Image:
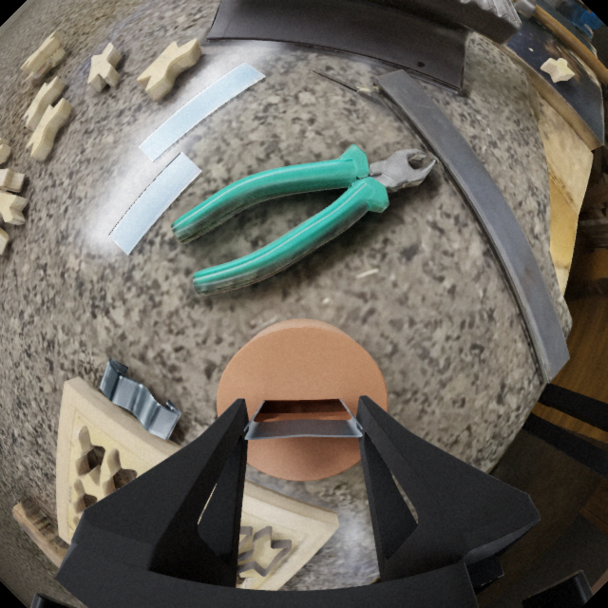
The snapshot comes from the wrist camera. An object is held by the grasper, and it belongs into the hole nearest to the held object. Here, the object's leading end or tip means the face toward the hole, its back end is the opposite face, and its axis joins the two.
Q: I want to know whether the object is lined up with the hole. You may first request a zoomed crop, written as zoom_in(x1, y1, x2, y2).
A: zoom_in(180, 310, 390, 520)
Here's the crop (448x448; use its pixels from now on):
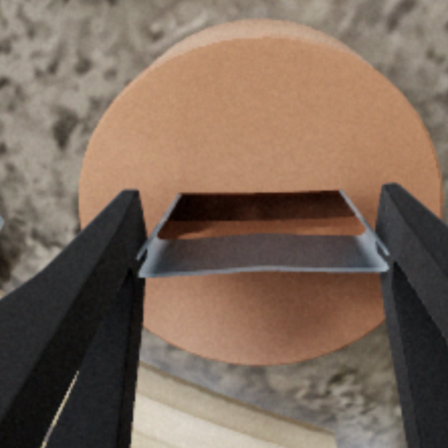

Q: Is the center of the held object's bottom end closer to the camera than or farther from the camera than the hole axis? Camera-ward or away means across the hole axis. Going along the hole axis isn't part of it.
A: Closer

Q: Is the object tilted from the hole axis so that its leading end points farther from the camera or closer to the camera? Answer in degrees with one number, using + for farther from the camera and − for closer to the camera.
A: +9

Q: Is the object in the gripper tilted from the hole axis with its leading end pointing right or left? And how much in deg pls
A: 0°

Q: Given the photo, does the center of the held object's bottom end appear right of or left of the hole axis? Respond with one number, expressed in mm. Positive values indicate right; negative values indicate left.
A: 0

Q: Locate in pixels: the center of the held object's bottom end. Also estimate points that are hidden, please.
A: (260, 218)

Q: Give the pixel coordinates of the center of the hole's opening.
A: (261, 219)

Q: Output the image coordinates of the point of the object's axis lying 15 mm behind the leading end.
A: (261, 237)

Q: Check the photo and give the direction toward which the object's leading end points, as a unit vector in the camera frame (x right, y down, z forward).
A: [-0.02, 0.13, 0.99]

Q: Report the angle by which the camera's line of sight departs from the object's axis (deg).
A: 14

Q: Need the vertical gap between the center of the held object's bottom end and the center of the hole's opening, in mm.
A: 3

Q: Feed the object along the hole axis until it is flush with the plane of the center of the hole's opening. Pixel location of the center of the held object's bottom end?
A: (260, 212)

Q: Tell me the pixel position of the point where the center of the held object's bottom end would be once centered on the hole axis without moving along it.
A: (261, 225)
